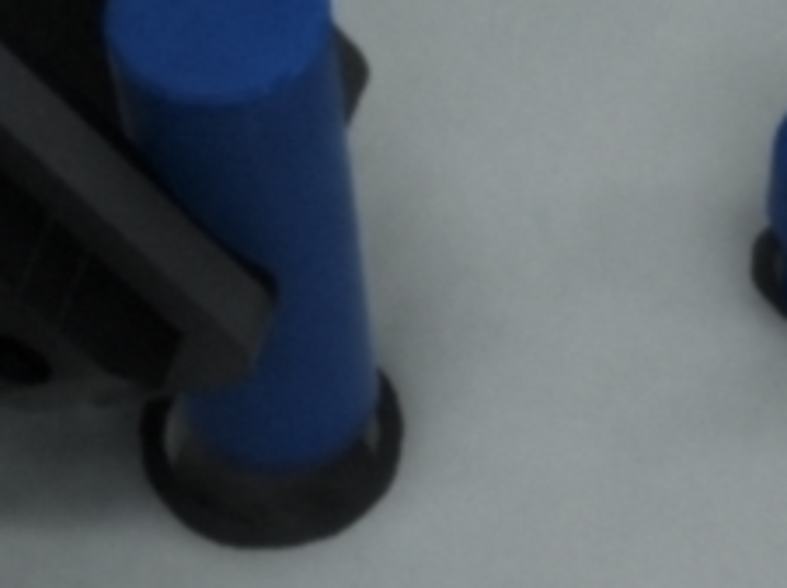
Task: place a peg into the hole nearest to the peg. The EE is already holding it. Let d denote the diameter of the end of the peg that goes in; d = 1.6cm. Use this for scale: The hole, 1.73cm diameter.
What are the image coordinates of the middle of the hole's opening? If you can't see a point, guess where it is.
(271, 434)

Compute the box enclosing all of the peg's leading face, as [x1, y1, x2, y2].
[183, 314, 379, 479]

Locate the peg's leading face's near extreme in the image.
(285, 478)

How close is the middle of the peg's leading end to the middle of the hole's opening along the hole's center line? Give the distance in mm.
3.2 mm

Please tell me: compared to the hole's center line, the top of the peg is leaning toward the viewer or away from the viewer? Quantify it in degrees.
1.3° away

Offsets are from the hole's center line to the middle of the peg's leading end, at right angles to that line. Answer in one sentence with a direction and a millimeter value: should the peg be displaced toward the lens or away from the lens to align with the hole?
It should be displaced 1.8 mm toward the lens.

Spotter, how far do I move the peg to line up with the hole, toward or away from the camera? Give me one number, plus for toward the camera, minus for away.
+1.8 mm

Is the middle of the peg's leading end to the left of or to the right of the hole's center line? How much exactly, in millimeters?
0.9 mm right

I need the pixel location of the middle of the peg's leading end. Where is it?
(281, 395)

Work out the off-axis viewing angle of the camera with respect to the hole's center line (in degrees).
31.2

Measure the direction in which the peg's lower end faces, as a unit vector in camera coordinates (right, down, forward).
[0.08, 0.56, 0.82]

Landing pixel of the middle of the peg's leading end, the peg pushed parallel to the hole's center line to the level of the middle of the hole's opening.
(282, 415)

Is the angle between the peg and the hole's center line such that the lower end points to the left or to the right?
Right

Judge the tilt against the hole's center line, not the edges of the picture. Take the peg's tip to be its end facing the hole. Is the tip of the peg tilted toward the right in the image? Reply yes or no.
yes
